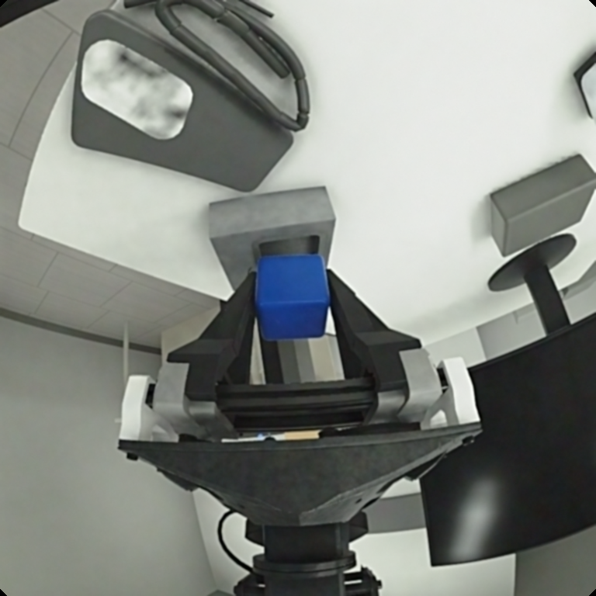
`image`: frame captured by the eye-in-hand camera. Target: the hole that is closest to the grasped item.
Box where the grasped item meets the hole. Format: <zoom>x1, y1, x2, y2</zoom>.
<zoom>180, 170, 370, 360</zoom>
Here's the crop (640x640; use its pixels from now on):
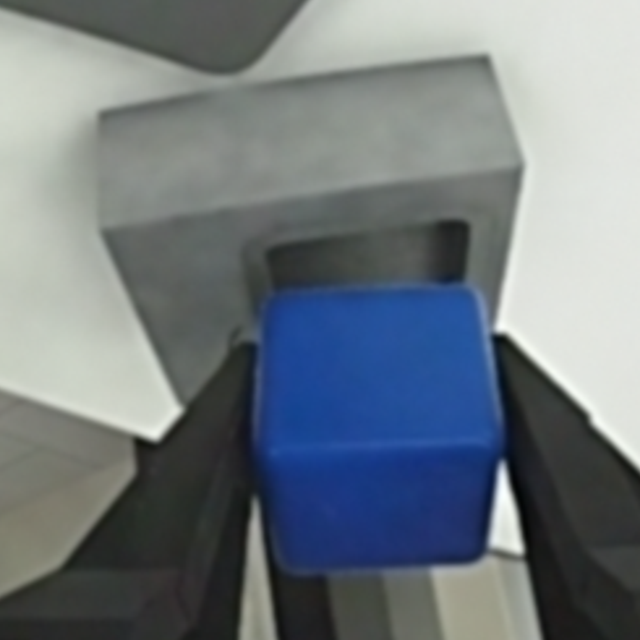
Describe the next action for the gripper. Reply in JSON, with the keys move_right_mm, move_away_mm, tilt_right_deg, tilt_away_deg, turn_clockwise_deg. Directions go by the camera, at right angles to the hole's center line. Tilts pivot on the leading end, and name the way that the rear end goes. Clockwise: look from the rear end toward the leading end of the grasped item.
{"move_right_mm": 1.8, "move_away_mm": 4.5, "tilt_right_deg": 6, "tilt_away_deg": 16, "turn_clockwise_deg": -1}
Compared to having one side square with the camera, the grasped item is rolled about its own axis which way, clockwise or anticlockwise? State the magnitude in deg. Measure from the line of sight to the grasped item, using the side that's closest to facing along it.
Clockwise, 1°
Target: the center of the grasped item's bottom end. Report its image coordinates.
(373, 353)
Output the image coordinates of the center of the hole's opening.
(369, 287)
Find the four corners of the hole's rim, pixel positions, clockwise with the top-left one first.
(259, 246), (473, 215), (460, 322), (281, 349)
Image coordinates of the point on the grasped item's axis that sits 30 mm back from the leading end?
(379, 476)
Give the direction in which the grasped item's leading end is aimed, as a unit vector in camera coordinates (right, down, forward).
[-0.05, -0.78, 0.63]
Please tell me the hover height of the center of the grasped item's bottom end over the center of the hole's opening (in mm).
18.1 mm
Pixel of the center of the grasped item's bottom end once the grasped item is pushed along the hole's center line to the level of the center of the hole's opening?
(359, 277)
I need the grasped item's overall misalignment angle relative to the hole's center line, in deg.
17°
